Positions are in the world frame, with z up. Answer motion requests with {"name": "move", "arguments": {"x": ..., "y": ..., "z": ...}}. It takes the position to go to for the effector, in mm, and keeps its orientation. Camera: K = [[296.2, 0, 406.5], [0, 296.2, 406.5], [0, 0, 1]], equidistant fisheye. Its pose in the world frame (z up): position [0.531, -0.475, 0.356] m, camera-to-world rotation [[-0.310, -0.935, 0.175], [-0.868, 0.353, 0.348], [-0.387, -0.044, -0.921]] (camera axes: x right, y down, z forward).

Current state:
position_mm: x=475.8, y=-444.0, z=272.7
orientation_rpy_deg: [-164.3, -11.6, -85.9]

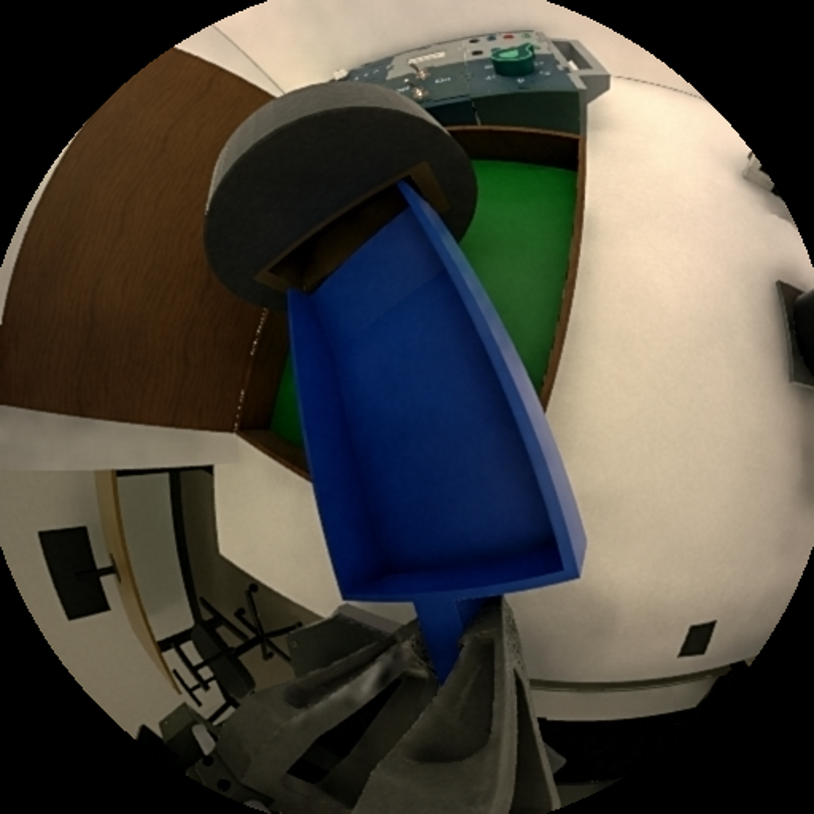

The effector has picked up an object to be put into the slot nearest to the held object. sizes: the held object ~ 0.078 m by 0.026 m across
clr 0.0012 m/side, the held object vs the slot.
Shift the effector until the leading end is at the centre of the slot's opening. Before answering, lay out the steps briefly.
Now at x=475.8, y=-444.0, z=272.7
Move by x=7.2, y=0.6, z=3.8
x: 475.8 + 7.2 = 483.0
y: -444.0 + 0.6 = -443.4
z: 272.7 + 3.8 = 276.5
=> {"name": "move", "arguments": {"x": 483.0, "y": -443.4, "z": 276.5}}
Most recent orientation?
[-164.3, -11.6, -85.9]
